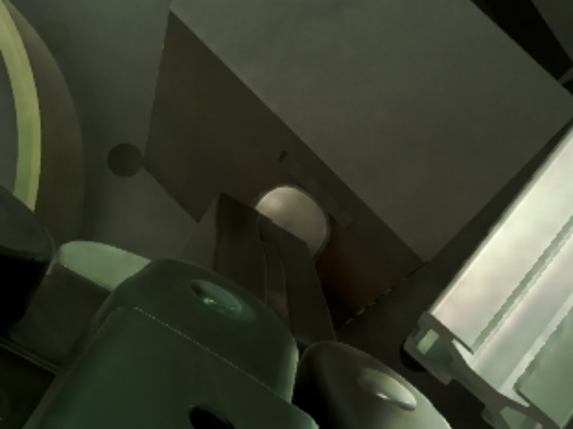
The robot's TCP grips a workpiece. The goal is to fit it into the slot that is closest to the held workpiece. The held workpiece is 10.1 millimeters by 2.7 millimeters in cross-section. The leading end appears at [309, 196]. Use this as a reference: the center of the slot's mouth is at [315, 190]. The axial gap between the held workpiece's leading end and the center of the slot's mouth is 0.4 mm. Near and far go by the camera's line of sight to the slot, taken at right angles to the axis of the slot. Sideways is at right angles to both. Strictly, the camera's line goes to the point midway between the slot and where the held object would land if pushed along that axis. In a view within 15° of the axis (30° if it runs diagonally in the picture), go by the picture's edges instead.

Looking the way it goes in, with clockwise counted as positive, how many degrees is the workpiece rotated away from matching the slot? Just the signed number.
+8

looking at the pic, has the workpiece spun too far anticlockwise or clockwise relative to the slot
clockwise
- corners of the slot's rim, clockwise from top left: [283, 149], [355, 221], [346, 230], [277, 161]
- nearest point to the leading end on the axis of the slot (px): [312, 192]
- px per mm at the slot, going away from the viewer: 2.9

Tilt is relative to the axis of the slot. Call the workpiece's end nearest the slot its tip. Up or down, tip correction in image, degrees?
Down 10°

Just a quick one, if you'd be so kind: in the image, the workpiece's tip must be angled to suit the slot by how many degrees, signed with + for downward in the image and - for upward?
+10°
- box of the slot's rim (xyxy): [277, 149, 355, 230]
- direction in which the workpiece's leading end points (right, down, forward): [0.59, -0.75, 0.30]
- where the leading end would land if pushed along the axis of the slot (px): [312, 193]
